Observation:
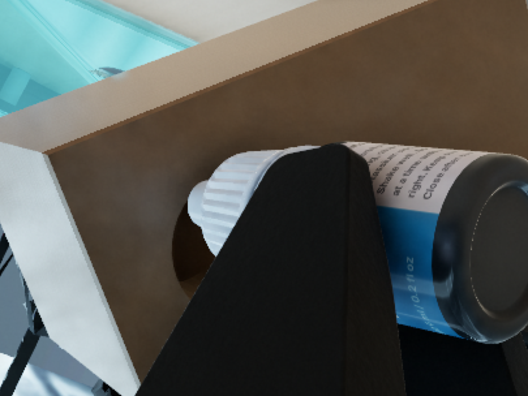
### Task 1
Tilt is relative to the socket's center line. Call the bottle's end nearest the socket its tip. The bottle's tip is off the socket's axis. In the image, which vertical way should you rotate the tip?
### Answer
Up
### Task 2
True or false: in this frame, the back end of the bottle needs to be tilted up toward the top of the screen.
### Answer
False
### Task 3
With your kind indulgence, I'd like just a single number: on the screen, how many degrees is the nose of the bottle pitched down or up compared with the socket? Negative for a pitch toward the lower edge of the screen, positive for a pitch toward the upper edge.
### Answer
-4.9°
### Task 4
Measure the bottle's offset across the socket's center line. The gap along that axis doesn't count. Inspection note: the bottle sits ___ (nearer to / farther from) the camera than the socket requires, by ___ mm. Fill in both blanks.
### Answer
Nearer to, 11 mm
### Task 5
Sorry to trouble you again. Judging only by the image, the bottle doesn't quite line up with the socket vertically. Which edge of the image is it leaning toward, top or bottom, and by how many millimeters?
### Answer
Top, 4 mm
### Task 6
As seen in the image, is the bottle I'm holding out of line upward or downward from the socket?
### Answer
upward
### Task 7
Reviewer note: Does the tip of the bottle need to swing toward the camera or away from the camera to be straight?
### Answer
The tip needs to swing 14.7° away from the camera.
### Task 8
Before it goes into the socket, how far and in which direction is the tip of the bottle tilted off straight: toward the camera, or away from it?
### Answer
14.7° toward the camera
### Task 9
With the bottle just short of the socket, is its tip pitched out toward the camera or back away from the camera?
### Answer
Out toward the camera
